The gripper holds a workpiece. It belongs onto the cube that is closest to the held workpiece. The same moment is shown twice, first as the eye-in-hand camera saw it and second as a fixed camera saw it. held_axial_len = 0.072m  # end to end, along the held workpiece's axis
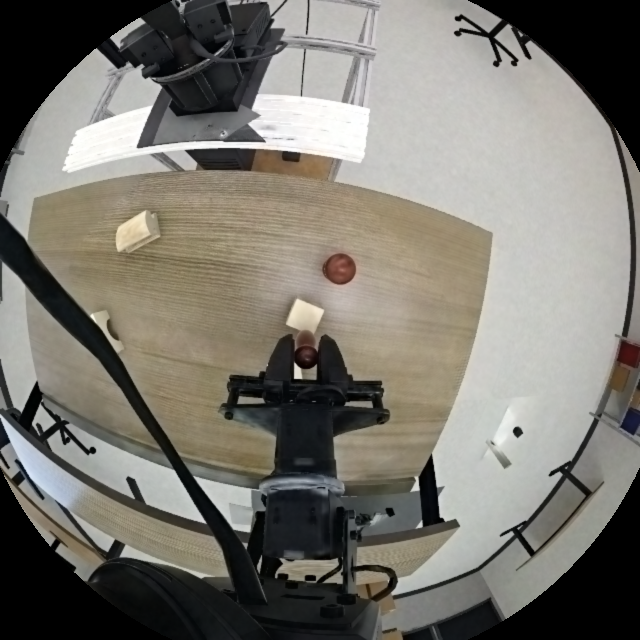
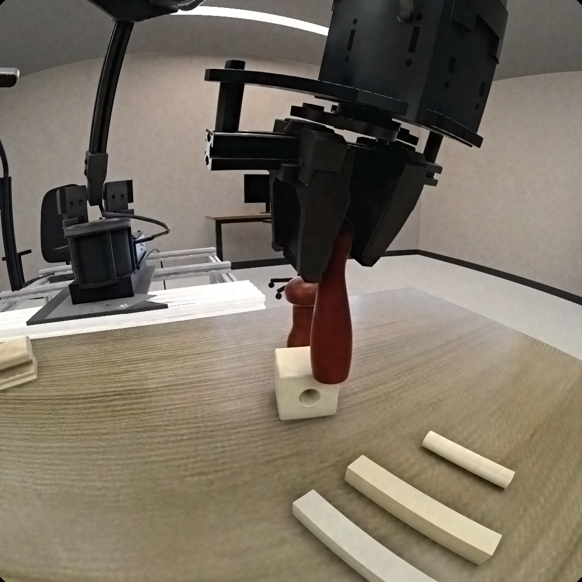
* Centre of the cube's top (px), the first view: (305, 317)
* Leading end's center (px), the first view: (305, 337)
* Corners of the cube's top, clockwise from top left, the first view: (296, 298), (324, 309), (313, 336), (285, 324)
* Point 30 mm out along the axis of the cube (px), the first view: (305, 324)
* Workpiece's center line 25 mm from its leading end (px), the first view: (305, 343)
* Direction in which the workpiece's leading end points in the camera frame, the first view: [-0.06, -0.15, 0.99]
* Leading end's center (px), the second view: (330, 375)
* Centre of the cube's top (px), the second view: (305, 359)
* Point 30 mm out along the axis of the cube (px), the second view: (306, 304)
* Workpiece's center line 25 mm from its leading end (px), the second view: (331, 325)
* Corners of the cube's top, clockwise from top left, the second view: (274, 347), (326, 343), (341, 371), (279, 377)
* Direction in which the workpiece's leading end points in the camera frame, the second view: [0.04, 0.96, 0.27]
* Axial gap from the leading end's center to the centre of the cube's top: 1.2 mm
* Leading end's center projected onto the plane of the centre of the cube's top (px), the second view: (330, 377)
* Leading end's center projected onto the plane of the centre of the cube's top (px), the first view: (305, 337)
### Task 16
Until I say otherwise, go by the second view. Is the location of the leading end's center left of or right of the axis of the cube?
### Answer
Right
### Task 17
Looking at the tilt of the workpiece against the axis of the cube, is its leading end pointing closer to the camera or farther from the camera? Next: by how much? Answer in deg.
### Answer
1.9 deg closer
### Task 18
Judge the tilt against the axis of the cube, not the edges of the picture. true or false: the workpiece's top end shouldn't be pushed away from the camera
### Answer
true
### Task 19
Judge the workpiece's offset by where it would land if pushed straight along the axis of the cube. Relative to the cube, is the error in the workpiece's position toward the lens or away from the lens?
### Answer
Toward the lens
